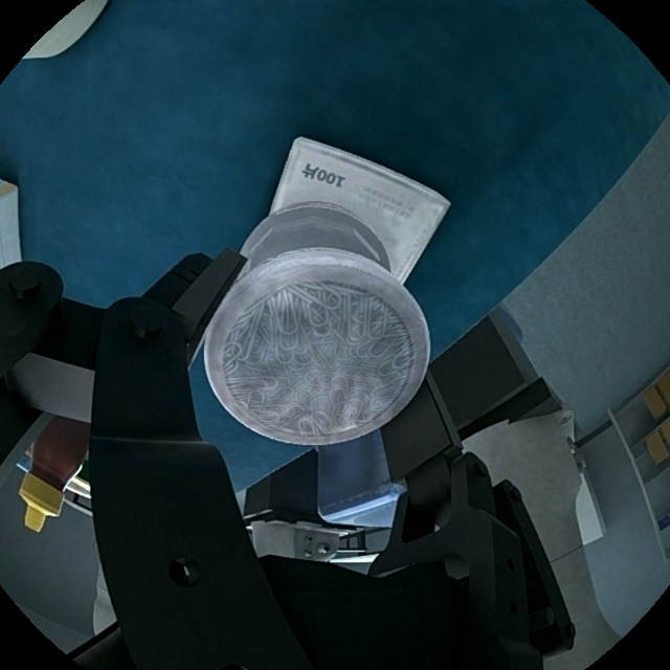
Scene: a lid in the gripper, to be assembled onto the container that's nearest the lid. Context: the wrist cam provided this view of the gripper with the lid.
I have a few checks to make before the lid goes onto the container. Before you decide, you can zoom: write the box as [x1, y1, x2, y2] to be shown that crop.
[190, 180, 490, 480]
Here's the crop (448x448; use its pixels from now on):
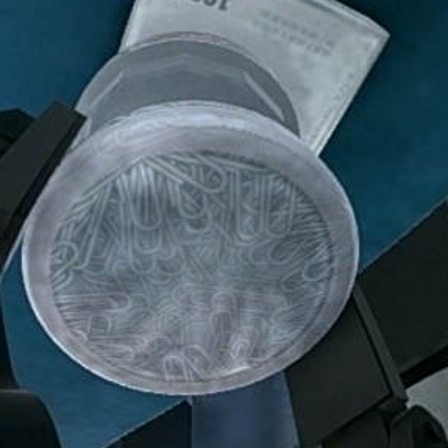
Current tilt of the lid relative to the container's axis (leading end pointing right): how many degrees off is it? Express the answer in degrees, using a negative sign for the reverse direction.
-4.2
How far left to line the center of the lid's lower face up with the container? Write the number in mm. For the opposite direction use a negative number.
+3.0
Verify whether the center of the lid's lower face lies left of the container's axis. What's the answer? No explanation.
No
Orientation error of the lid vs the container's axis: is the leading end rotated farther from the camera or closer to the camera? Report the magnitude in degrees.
Farther, 12.4°
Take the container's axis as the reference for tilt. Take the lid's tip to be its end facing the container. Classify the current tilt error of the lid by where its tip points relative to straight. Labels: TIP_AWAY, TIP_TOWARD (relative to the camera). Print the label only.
TIP_AWAY
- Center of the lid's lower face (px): (190, 258)
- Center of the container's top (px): (182, 169)
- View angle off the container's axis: 34.1°
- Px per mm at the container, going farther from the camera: 3.3
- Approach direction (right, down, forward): [-0.02, -0.67, 0.74]
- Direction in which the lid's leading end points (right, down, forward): [-0.11, -0.50, 0.86]
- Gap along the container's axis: 31.0 mm
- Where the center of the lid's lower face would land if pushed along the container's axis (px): (194, 170)
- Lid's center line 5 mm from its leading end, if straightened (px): (190, 277)
